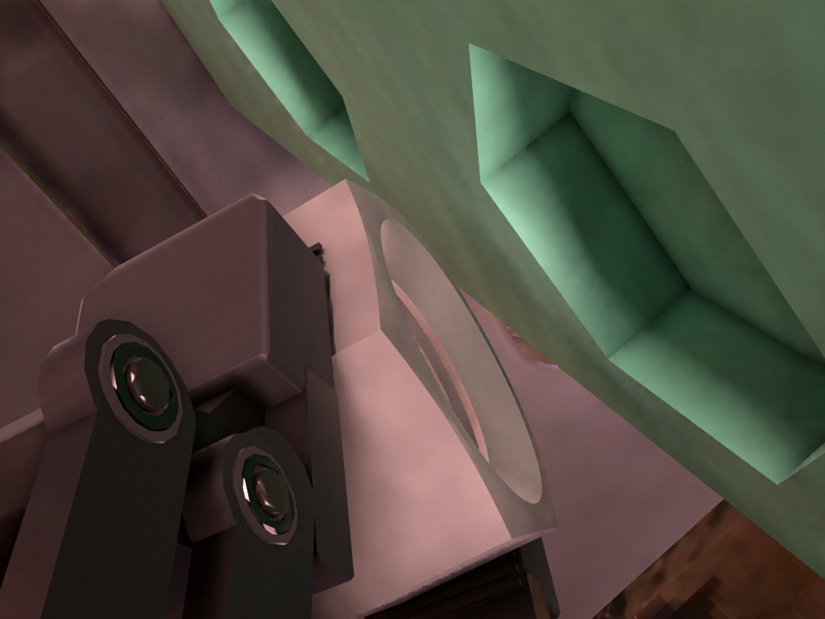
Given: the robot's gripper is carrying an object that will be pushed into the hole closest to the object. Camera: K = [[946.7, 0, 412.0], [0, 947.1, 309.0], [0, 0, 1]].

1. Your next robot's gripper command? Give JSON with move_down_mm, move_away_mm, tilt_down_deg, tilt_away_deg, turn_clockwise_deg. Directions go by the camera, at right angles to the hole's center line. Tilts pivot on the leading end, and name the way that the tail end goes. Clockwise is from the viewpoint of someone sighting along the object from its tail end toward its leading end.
{"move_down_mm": 3.7, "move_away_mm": -12.9, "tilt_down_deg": 12, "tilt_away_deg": -20, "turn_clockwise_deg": 0}
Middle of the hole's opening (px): (631, 276)
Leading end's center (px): (464, 357)
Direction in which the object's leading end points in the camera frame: [0.85, -0.47, -0.22]
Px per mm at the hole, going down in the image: 12.9
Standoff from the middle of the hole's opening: 12.2 mm
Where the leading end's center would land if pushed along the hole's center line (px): (566, 273)
